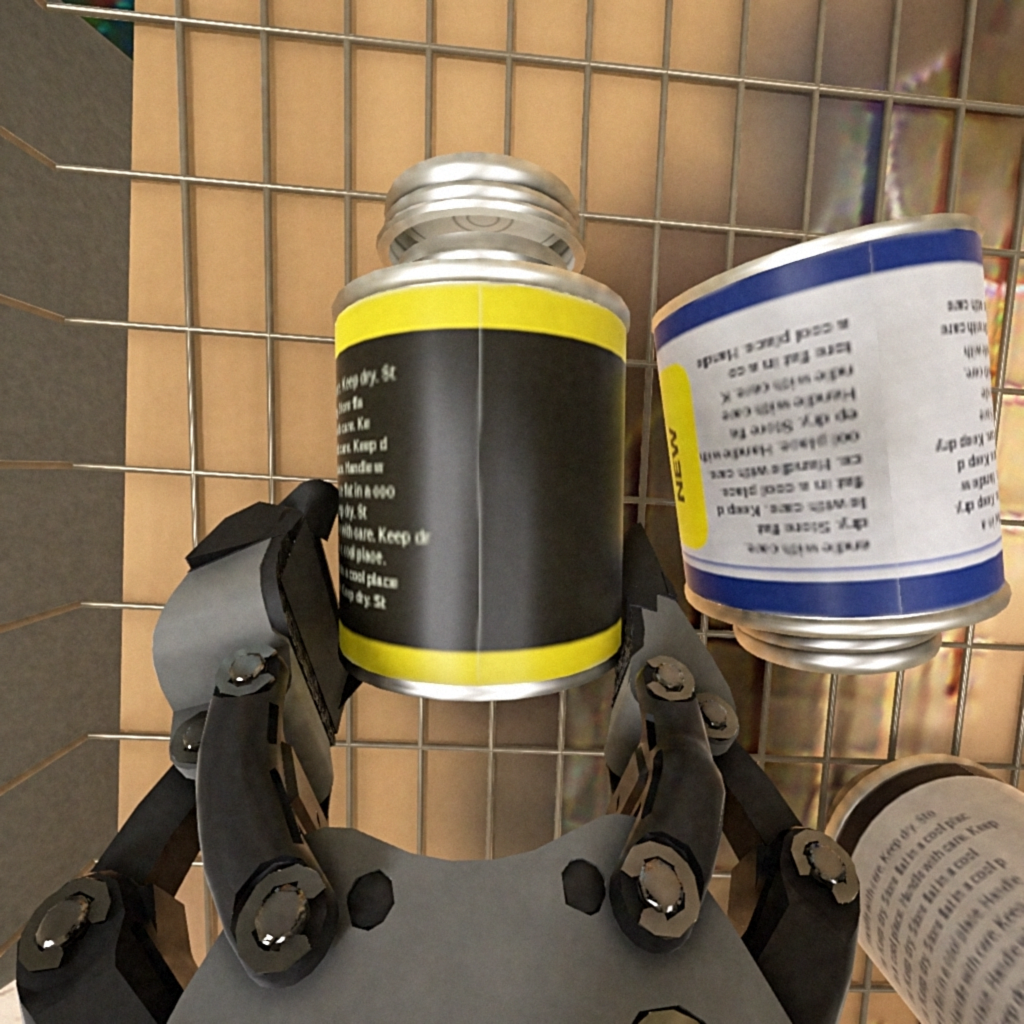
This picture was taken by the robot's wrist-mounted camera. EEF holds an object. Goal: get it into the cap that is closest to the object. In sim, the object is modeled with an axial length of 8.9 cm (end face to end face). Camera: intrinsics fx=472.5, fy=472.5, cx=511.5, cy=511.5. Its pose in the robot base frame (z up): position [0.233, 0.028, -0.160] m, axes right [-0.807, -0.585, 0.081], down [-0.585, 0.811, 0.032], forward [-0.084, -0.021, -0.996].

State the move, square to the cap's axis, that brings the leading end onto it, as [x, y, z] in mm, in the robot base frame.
[0.2, 0.1, -0.1]
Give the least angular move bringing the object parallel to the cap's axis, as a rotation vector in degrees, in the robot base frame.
[-1, -1, 0]
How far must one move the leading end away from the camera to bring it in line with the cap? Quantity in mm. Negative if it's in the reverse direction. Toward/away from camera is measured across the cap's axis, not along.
0.1
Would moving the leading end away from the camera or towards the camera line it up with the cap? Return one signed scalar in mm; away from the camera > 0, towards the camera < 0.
0.1
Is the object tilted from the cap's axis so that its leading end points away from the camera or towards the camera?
Away
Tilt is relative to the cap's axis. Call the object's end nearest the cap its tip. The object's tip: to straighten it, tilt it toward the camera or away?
Toward, by 2°.
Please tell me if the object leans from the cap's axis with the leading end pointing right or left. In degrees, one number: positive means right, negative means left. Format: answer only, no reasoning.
0
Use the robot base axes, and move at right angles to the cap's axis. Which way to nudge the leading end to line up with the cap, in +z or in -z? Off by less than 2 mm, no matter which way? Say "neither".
neither
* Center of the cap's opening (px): (482, 264)
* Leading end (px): (483, 276)
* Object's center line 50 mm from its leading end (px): (483, 486)
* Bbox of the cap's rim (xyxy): [388, 214, 574, 298]
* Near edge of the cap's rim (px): (483, 214)
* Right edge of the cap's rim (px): (573, 268)
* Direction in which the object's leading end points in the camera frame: [0.00, -1.00, -0.05]
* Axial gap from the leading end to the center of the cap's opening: 2.8 mm
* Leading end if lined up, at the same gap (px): (482, 276)
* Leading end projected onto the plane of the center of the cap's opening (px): (483, 264)
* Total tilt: 2 deg
